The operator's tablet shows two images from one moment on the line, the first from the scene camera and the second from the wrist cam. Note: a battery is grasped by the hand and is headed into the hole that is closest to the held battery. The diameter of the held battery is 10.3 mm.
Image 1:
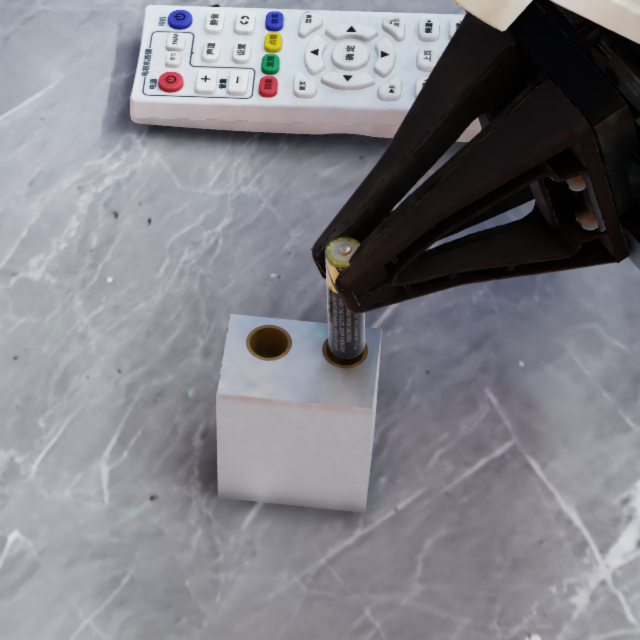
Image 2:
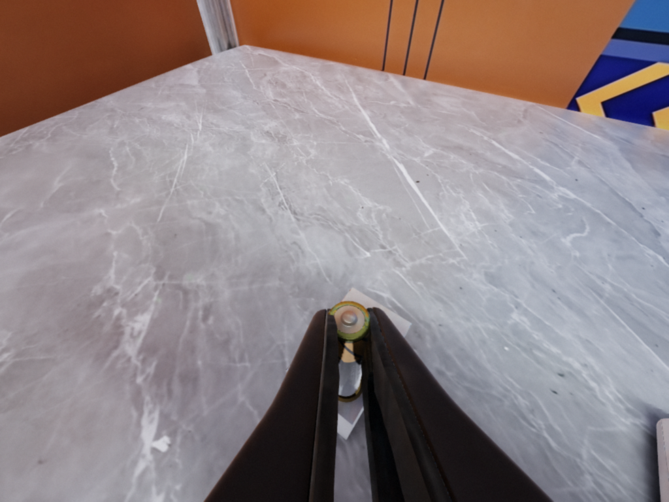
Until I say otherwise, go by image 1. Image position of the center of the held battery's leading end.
(346, 345)

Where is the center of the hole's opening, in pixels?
(345, 350)

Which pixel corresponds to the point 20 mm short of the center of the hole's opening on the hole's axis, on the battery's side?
(347, 305)

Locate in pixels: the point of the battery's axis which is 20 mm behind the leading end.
(345, 302)

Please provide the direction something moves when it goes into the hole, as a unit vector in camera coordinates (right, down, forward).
[-0.03, 0.63, 0.78]

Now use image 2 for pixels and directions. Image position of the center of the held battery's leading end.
(345, 380)

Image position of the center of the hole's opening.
(345, 381)

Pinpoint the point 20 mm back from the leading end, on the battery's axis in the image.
(346, 358)

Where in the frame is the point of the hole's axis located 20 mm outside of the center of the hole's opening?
(348, 364)

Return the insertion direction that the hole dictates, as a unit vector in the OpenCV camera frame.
[0.00, 0.63, 0.77]

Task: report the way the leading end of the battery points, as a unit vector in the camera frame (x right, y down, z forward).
[0.01, 0.68, 0.73]

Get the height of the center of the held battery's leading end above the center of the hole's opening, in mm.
2

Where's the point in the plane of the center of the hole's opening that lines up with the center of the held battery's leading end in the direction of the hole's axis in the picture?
(344, 382)

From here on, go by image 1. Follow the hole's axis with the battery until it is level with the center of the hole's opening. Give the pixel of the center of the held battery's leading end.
(346, 350)

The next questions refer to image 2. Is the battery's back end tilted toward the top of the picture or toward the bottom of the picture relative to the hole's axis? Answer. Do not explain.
Up

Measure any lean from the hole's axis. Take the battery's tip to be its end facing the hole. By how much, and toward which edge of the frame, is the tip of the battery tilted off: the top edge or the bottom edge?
4° toward the bottom edge

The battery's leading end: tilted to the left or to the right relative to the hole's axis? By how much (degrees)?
1° right

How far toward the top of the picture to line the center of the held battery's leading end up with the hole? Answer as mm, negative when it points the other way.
0

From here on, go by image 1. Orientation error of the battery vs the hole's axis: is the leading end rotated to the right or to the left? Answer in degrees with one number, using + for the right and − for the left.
3

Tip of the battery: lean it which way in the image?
Left

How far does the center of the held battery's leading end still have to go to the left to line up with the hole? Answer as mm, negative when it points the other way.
0
